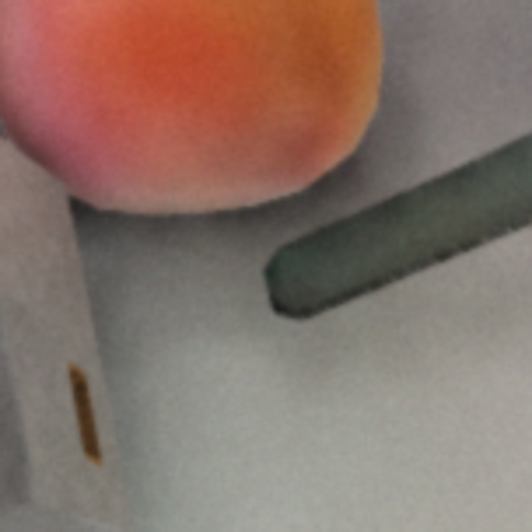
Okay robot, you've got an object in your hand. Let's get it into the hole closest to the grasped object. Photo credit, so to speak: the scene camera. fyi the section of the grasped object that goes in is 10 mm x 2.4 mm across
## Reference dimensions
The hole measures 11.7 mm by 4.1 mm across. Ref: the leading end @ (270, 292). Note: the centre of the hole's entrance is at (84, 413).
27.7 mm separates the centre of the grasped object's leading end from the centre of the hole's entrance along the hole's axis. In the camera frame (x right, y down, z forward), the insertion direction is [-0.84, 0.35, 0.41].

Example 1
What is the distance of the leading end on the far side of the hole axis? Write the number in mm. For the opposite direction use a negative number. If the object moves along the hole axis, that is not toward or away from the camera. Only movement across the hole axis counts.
1.4
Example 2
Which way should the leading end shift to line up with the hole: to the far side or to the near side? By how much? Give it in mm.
near side, 1.4 mm
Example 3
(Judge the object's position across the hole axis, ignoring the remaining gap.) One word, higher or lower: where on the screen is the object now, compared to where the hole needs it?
higher
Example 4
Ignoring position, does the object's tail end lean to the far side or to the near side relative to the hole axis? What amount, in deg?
far side, 1°
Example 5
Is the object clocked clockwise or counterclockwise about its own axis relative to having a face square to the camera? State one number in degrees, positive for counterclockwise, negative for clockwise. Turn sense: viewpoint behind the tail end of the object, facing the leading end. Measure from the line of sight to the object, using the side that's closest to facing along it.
-35
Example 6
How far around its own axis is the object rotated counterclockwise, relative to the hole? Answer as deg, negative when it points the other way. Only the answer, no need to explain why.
-7
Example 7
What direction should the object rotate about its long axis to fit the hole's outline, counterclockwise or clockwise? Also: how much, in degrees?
counterclockwise, 7°
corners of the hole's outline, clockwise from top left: (68, 367), (84, 375), (101, 460), (84, 453)
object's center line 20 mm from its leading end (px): (429, 221)
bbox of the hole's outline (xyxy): [68, 367, 101, 460]
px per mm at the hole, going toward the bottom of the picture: 8.0
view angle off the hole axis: 65°
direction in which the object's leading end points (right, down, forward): [-0.84, 0.37, 0.39]
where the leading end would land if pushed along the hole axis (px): (73, 374)
